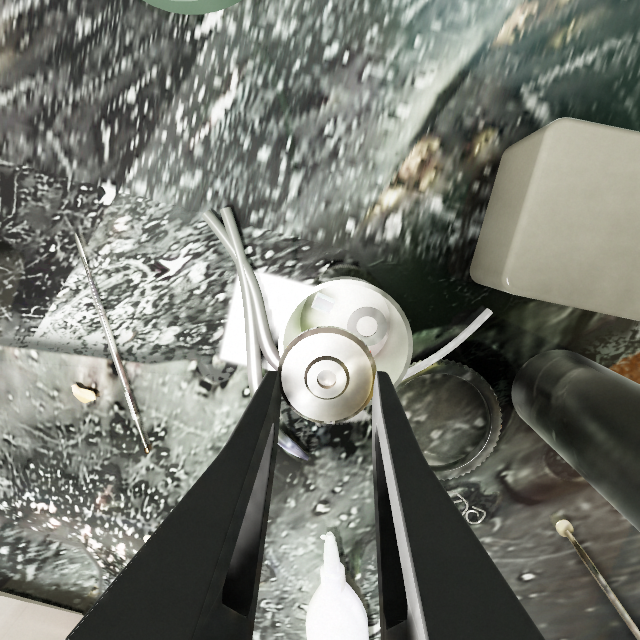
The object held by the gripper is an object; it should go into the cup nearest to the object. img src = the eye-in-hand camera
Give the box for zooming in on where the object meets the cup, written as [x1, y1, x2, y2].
[200, 180, 470, 450]
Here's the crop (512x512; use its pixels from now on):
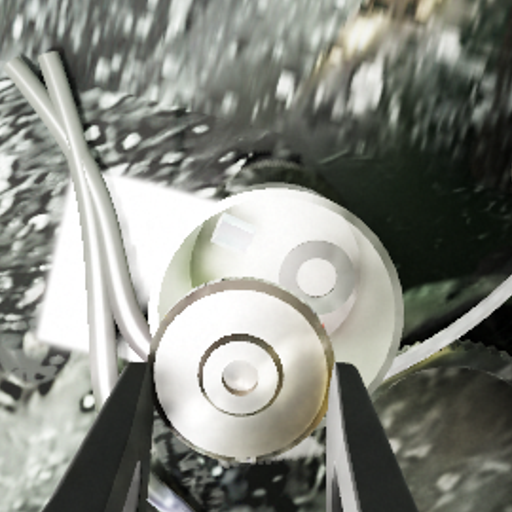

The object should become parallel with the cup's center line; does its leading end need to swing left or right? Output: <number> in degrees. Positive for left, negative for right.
-1

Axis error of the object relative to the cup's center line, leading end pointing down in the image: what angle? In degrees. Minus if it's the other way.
2

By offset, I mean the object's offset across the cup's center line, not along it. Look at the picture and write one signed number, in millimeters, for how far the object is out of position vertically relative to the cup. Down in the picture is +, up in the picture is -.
-5 mm

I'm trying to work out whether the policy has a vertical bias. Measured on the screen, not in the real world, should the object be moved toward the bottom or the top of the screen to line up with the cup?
Bottom

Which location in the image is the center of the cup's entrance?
(275, 316)

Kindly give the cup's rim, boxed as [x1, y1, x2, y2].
[158, 197, 394, 427]

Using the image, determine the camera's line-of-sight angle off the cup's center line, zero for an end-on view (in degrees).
15

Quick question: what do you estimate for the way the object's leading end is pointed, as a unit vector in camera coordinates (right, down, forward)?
[0.05, -0.16, 0.99]

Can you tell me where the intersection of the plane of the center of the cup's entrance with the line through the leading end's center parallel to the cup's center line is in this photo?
(250, 295)

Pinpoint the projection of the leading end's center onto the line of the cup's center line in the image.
(275, 394)
